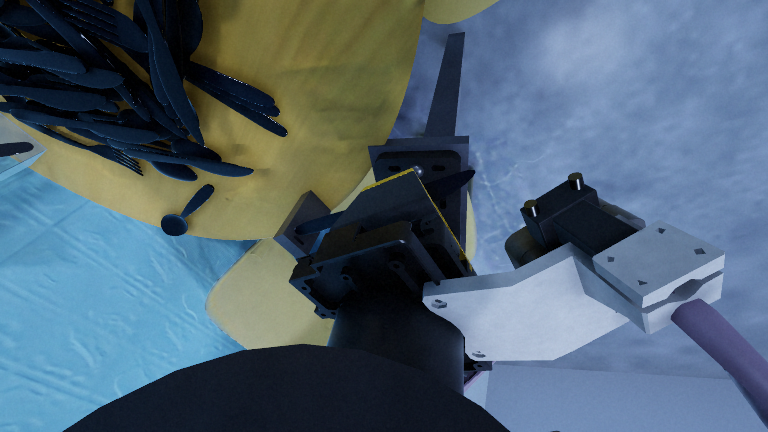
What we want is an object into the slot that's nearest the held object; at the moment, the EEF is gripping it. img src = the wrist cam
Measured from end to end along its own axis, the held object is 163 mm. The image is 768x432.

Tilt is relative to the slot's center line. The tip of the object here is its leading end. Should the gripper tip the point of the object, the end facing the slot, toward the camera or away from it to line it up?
Away from it
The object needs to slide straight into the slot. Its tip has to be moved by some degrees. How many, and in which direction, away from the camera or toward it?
2 degrees, away from the camera.
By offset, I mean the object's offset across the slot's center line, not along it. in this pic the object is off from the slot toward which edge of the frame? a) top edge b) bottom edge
a
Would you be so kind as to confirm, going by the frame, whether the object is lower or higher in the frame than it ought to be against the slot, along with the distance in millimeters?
Higher, 7.7 mm
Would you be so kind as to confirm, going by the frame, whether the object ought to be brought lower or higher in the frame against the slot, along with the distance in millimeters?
Lower, 7.7 mm
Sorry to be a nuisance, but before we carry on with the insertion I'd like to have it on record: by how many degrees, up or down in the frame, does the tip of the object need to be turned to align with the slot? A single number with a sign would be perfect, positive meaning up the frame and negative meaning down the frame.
-4°
